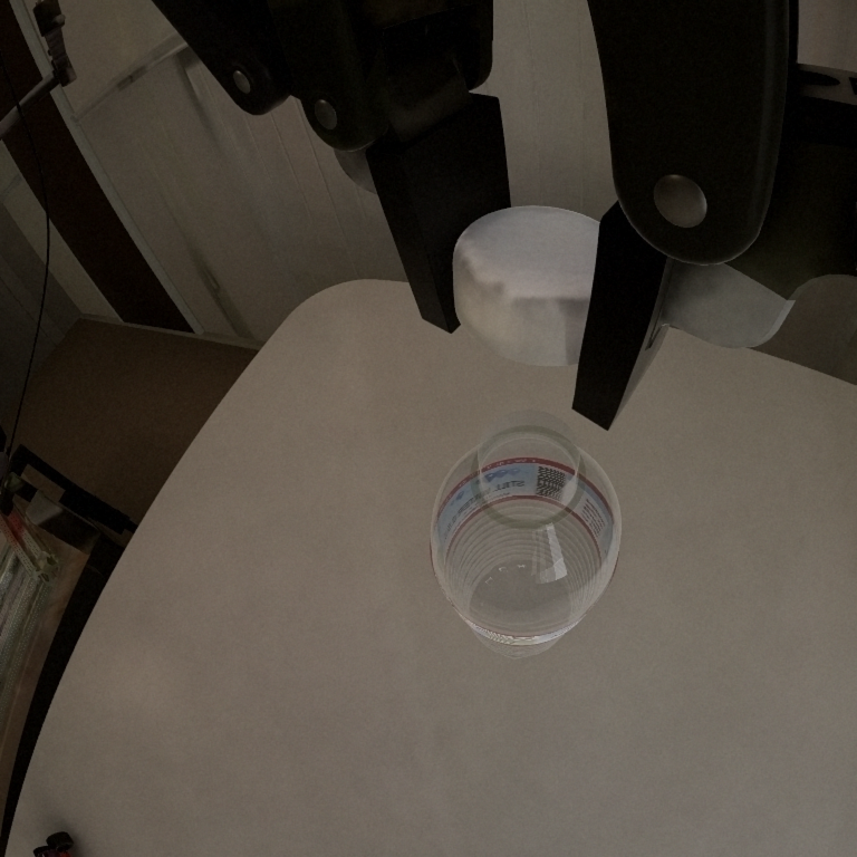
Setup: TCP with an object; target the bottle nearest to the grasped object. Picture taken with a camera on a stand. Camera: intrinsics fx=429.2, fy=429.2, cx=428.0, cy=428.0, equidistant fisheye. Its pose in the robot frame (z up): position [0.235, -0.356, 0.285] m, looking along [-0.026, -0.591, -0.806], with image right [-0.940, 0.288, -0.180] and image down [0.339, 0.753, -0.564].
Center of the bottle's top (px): [528, 451]
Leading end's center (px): [540, 303]
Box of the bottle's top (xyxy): [477, 409, 580, 498]
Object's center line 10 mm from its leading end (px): [545, 254]
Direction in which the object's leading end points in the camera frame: [0.11, 0.53, 0.84]
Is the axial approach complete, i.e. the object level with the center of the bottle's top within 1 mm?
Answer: No
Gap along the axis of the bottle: 33.9 mm
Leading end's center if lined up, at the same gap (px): [529, 335]
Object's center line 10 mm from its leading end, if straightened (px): [540, 252]
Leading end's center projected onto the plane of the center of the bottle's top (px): [537, 422]
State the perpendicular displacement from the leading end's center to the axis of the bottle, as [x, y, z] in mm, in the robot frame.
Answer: [5.1, 6.2, 0.0]
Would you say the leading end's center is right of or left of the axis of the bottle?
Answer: Right
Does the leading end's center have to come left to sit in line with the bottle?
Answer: Yes
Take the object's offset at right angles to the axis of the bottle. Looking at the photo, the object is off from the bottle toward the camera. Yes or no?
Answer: No
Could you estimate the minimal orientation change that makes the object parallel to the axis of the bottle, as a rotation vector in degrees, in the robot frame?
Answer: [4, 3, 0]
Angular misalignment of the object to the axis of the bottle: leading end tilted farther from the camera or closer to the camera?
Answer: Farther
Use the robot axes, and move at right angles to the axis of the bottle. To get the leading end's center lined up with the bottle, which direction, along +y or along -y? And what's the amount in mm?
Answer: 6.2 mm +y
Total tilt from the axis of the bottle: 5 deg
